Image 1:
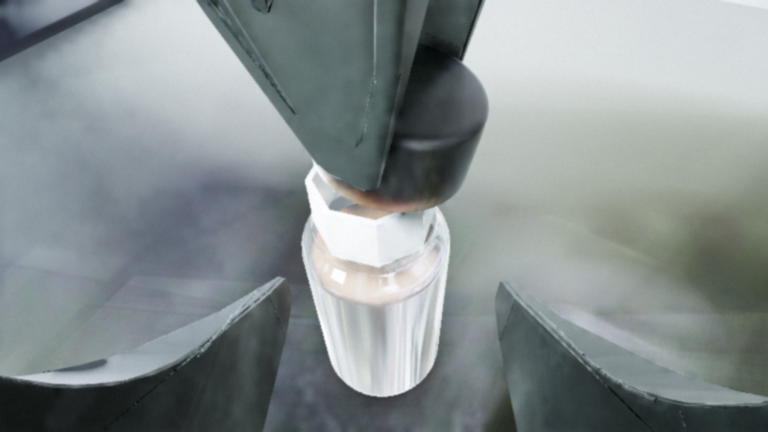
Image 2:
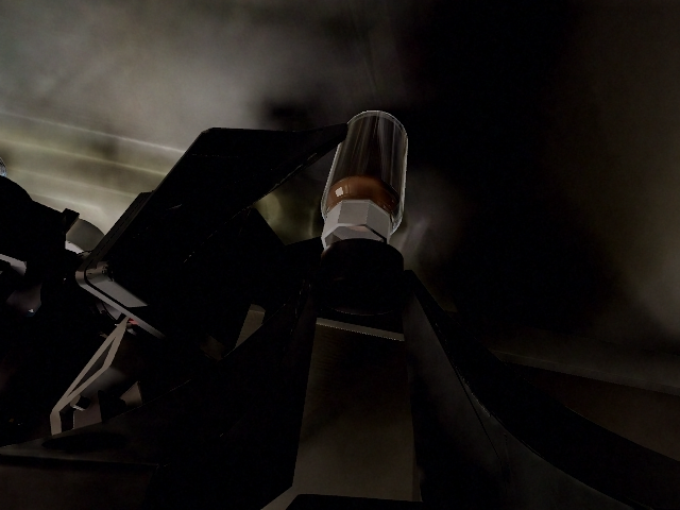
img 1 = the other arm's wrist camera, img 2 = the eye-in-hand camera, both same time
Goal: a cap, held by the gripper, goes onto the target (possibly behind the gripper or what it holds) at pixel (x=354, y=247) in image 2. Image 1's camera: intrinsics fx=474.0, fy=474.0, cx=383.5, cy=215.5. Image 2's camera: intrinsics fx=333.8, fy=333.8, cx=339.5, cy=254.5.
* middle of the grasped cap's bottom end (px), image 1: [389, 153]
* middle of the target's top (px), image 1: [372, 174]
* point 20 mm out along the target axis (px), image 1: [368, 104]
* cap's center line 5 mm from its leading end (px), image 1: [393, 136]
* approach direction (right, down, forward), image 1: [0.02, 0.65, 0.76]
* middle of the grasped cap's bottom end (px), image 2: [362, 260]
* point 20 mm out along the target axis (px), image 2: [348, 283]
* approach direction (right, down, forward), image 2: [0.17, -0.76, 0.63]
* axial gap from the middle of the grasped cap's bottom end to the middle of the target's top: 4.5 mm
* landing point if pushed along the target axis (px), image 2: [363, 252]
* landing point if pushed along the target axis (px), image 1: [390, 167]
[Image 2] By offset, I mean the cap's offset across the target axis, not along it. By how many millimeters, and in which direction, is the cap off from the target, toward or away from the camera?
2.6 mm away from the camera
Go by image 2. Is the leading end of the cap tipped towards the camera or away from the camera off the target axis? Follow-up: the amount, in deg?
9° towards
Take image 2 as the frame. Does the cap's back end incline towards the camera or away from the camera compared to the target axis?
away
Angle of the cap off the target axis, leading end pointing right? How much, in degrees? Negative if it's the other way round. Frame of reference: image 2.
-4
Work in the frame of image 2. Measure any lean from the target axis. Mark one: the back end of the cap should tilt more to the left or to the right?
left
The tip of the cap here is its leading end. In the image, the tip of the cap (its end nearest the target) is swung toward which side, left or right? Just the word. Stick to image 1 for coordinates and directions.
left
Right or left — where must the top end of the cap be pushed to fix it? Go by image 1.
It must be pushed to the left.
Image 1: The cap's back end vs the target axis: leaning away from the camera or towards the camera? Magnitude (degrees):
1° towards
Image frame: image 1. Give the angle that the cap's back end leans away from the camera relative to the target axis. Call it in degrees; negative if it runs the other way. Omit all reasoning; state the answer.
-1
